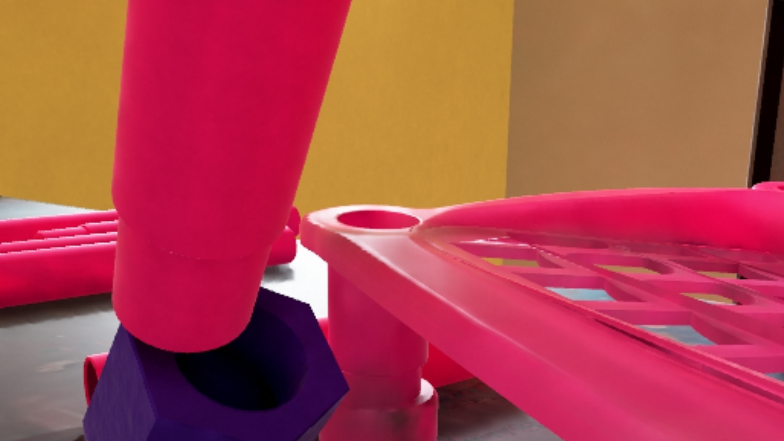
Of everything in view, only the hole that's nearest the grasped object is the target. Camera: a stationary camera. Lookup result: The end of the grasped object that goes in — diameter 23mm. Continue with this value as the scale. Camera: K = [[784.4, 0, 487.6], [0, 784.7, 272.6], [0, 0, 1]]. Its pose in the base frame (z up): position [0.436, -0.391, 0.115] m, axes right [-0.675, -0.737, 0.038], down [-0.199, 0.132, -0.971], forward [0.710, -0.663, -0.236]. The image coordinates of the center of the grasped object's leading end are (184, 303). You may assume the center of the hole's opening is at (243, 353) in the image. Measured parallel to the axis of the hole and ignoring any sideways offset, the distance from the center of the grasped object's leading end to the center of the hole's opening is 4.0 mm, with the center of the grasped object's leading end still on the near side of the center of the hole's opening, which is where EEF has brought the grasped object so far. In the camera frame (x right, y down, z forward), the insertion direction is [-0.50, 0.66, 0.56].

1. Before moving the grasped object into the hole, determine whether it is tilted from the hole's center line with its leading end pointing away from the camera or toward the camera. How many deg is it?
Away, 3.2°

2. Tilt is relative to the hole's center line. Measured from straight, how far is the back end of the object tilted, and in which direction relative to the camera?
3.2°, toward the camera

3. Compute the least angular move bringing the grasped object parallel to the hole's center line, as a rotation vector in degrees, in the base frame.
[7, -3, 5]

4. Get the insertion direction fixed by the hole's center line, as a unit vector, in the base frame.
[0.61, 0.09, -0.79]

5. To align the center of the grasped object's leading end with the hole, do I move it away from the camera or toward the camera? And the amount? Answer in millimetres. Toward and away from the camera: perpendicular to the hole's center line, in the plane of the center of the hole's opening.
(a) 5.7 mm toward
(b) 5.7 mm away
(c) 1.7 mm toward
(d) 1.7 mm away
c

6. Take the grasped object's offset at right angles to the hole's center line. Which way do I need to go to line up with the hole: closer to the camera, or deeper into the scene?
Closer to the camera.

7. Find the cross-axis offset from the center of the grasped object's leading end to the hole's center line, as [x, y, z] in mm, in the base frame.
[-7.1, -8.6, -6.4]

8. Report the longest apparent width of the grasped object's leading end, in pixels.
140 px

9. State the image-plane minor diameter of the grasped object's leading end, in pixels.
99 px

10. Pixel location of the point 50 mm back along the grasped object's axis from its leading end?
(231, 57)

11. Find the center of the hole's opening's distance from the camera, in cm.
14.8 cm

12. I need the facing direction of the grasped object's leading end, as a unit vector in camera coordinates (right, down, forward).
[-0.37, 0.68, 0.64]

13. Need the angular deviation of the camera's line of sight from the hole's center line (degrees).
41.9°

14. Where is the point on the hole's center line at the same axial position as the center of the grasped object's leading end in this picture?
(250, 339)

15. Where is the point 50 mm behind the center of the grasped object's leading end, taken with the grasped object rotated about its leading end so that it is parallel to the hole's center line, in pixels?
(287, 71)

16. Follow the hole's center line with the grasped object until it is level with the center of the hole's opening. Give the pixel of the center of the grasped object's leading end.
(177, 317)

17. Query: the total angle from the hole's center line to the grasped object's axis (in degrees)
8.7°
